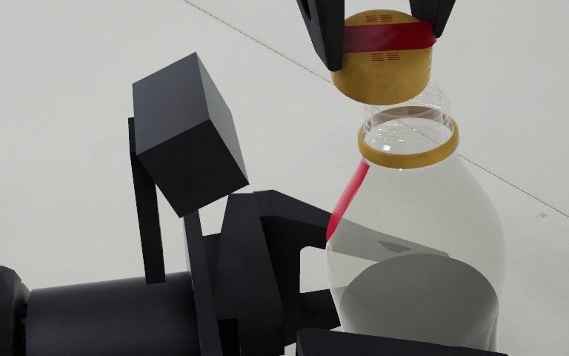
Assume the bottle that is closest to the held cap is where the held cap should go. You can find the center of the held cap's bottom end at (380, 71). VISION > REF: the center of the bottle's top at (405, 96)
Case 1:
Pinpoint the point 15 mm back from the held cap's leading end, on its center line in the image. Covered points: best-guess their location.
(382, 31)
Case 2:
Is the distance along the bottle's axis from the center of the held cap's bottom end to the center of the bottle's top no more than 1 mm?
no
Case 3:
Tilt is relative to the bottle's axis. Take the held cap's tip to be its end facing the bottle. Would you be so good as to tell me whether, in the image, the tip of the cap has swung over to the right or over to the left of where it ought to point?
It has swung 6° over to the left.
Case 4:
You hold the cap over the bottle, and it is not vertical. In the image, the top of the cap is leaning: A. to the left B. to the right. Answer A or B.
B
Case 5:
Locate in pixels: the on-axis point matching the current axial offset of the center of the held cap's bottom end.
(403, 72)
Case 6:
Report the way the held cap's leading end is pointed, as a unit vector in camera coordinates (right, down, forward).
[0.05, 0.67, 0.74]
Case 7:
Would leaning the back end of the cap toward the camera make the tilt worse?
Yes
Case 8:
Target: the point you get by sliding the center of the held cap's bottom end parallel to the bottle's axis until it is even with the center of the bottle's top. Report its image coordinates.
(382, 95)
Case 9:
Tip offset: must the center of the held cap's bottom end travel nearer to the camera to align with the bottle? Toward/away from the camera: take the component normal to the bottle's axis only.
yes
